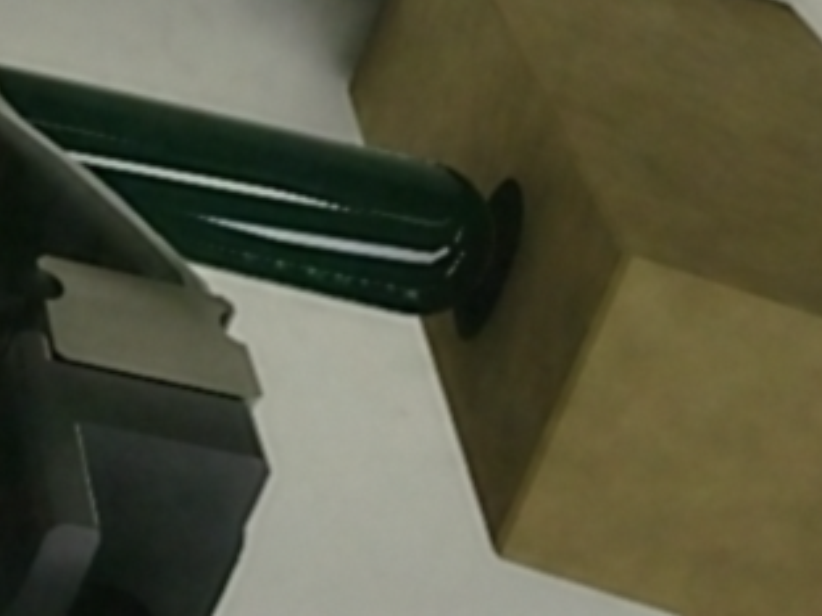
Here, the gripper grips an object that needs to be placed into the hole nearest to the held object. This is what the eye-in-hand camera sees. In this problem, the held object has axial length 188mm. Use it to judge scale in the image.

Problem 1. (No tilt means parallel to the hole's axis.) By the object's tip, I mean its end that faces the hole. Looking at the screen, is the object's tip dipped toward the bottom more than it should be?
No
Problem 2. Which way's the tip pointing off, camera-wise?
Away from the camera.
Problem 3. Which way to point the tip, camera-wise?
Toward the camera.
